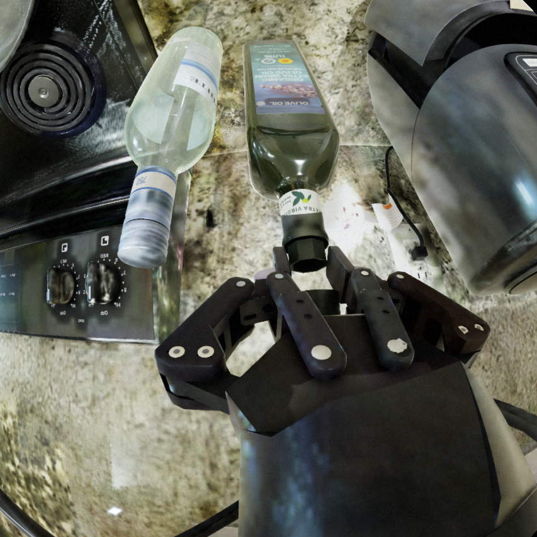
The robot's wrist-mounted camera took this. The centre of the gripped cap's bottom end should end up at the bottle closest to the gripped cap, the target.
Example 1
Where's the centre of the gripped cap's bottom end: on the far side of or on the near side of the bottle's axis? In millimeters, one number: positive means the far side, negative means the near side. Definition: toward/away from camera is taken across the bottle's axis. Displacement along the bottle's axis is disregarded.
-12

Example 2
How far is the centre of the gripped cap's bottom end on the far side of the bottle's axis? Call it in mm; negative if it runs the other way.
-12

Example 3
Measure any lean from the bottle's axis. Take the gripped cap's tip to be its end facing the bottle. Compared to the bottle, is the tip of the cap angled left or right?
Right.

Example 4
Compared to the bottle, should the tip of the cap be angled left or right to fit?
Left.

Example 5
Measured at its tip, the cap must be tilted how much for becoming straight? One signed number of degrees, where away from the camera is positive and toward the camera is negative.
+8°

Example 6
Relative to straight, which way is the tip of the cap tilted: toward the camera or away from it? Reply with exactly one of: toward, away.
toward
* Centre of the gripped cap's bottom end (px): [312, 294]
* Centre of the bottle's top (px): [308, 265]
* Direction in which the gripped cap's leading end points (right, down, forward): [-0.03, -0.97, 0.24]
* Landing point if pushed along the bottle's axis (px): [308, 258]
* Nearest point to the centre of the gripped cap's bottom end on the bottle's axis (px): [312, 299]
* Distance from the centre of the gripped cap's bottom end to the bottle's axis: 12 mm
